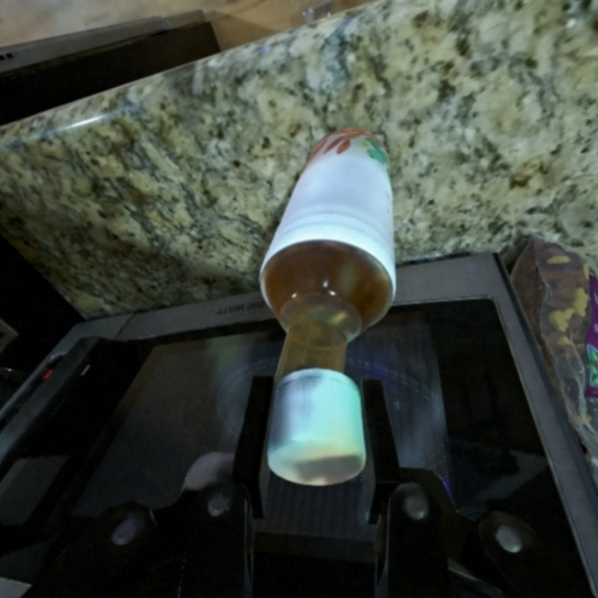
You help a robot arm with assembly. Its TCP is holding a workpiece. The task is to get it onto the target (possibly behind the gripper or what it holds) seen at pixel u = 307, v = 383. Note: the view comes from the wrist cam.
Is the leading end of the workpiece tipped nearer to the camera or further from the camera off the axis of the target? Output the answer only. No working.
Further
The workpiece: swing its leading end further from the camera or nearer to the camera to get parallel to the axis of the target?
Nearer
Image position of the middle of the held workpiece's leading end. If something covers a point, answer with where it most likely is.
(317, 395)
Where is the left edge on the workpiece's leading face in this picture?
(273, 392)
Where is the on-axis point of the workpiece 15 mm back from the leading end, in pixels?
(316, 436)
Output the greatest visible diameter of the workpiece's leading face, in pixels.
85
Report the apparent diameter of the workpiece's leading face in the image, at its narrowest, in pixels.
51
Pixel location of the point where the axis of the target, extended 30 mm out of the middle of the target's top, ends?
(292, 468)
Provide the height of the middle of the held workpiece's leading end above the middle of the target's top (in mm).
4.9
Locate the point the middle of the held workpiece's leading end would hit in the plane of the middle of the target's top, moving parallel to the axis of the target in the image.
(318, 384)
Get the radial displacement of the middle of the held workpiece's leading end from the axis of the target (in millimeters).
4.2
